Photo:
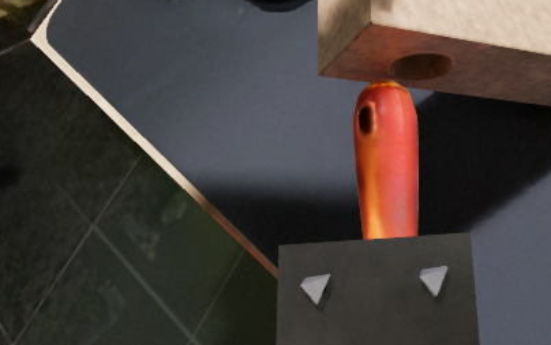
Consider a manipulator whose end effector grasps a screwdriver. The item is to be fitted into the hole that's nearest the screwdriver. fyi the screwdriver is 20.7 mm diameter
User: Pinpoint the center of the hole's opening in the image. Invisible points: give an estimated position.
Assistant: (421, 67)
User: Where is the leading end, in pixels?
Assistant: (383, 82)
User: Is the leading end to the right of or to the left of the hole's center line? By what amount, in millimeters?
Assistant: Left, 13.0 mm
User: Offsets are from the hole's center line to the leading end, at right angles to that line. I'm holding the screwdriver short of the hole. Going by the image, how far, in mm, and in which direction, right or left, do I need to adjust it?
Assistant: 13.0 mm, right
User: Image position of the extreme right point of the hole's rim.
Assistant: (454, 64)
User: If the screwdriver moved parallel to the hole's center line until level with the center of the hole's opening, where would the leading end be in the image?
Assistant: (382, 68)
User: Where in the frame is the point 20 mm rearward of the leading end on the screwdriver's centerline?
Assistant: (386, 144)
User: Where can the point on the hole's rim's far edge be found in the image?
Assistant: (421, 80)
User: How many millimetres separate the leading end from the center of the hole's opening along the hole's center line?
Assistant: 5.0 mm
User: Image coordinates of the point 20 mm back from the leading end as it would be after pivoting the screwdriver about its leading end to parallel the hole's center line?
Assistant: (386, 142)
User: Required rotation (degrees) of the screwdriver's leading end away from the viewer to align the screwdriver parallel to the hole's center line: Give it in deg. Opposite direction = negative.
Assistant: 6
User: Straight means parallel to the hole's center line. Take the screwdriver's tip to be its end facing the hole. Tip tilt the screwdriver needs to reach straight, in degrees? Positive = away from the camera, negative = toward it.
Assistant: +6°
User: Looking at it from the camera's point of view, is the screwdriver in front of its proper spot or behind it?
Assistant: front
